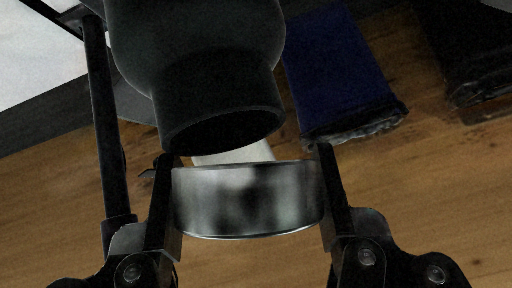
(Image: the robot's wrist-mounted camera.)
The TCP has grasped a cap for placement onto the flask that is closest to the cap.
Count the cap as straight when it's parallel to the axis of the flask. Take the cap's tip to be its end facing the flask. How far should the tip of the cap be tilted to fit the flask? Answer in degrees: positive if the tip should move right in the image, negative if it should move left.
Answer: -11.6°

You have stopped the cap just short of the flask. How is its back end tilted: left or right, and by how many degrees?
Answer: Left, 11.6°

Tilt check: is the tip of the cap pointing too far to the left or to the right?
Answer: right

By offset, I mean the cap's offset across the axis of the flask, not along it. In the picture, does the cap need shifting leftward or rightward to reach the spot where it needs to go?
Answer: It needs shifting leftward.

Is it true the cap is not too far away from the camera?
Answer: No

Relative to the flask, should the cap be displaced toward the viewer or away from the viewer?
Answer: Toward the viewer

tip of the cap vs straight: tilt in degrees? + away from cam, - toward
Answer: -12.9°

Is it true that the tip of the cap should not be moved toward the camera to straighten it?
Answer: Yes

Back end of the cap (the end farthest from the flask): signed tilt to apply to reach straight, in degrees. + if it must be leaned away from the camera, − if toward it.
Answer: -12.9°
